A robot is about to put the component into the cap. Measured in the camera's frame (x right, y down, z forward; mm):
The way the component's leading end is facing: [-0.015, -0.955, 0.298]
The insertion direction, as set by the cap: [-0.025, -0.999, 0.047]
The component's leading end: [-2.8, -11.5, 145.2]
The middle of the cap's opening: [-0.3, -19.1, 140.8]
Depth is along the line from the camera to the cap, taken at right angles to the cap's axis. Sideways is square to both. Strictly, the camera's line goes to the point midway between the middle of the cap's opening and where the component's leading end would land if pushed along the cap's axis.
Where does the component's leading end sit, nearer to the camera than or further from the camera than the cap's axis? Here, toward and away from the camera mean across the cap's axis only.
further

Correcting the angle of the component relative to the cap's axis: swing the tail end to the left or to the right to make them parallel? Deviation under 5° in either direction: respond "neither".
neither

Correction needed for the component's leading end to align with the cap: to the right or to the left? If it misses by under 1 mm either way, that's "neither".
right

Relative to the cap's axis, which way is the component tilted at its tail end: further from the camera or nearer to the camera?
nearer
